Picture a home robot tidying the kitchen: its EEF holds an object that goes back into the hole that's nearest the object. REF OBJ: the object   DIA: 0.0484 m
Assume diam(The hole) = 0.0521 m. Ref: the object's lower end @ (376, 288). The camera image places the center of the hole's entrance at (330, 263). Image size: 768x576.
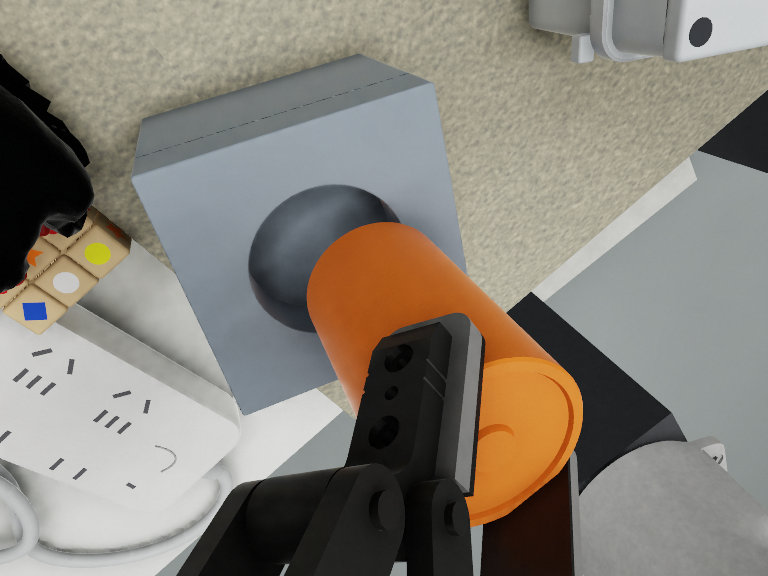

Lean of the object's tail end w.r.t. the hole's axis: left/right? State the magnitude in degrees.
1° right
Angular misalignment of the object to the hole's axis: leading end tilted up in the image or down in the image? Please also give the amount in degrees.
0°
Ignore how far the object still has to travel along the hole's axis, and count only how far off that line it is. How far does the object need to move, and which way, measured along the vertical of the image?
11 mm toward the top
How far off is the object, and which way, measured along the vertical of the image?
11 mm toward the bottom
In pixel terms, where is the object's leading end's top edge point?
(376, 221)
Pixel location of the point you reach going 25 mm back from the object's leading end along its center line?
(403, 325)
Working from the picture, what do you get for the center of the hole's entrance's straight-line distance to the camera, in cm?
19.3 cm
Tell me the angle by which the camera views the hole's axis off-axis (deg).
28
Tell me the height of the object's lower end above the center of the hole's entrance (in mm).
3
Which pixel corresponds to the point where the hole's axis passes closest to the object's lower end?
(332, 266)
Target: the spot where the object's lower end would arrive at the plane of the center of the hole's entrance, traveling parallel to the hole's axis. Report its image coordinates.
(374, 285)
